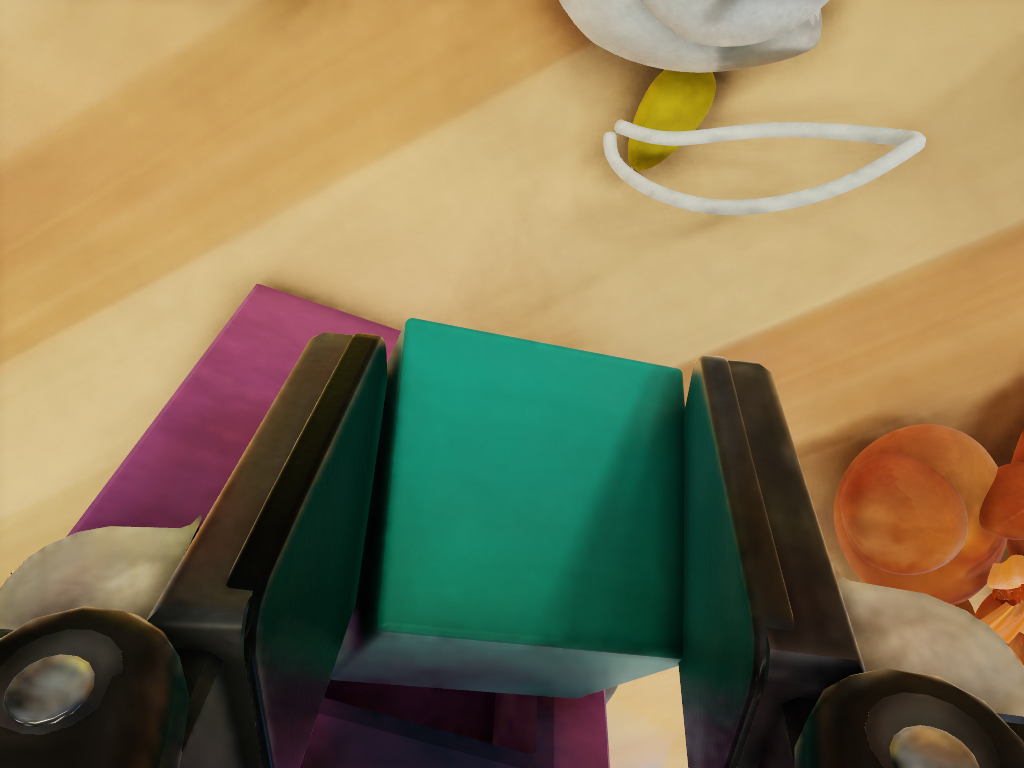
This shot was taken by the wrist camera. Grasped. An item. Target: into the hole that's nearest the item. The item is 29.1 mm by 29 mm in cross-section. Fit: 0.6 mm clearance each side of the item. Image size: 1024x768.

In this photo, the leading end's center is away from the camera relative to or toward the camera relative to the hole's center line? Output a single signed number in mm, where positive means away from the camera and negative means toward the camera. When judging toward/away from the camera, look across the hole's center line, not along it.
1.9
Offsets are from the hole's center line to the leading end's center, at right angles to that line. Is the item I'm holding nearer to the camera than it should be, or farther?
It's farther than it should be.
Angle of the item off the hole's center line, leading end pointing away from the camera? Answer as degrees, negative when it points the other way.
30.9
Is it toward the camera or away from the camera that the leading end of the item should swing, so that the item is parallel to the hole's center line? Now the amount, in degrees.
toward, 30.9°
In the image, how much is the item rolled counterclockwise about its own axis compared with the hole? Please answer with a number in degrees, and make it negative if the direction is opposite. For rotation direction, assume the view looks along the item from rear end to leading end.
12.1
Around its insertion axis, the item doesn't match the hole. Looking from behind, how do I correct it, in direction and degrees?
Clockwise by 12.1°
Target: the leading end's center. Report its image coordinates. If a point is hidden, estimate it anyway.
(464, 561)
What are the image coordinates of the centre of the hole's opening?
(421, 617)
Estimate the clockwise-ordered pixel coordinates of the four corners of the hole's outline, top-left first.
(328, 505), (540, 569), (536, 755), (263, 681)
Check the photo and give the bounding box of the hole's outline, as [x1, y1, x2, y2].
[263, 505, 540, 755]
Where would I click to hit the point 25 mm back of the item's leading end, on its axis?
(535, 495)
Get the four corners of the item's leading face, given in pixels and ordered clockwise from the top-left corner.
(355, 430), (577, 464), (578, 699), (325, 680)
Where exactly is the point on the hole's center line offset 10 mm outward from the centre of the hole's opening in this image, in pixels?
(446, 557)
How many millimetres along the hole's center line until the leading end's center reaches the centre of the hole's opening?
8.9 mm
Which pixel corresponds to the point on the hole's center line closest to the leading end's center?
(443, 564)
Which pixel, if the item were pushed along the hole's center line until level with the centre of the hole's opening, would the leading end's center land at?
(441, 614)
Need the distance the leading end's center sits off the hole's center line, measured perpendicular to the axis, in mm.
2.9 mm
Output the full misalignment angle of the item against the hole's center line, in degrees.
31.8°
